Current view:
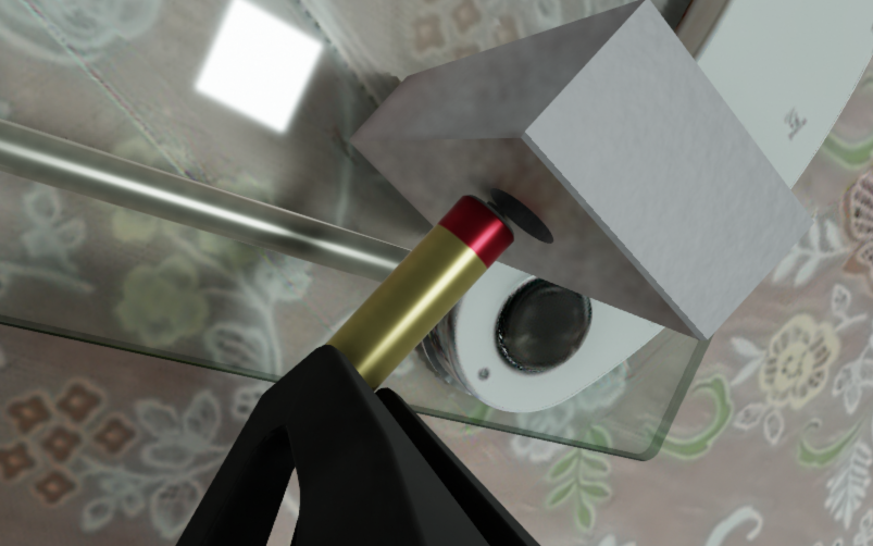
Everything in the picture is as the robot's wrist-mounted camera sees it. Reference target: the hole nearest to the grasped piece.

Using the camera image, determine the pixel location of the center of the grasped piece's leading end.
[496, 209]
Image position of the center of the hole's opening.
[521, 216]
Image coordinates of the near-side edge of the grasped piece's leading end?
[500, 203]
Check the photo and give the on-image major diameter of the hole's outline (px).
81 px
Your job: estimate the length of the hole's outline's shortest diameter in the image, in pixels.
20 px
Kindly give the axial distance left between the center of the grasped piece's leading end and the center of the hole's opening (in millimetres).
0.5 mm
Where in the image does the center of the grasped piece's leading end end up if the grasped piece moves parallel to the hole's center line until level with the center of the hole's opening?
[498, 206]
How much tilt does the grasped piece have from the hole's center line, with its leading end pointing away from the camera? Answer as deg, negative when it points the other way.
-1
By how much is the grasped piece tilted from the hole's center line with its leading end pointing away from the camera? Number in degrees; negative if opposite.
-1
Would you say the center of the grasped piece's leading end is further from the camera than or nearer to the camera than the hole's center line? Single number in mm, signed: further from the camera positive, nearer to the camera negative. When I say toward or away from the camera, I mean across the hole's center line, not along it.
4.5
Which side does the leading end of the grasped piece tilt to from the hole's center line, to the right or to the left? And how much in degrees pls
0 deg
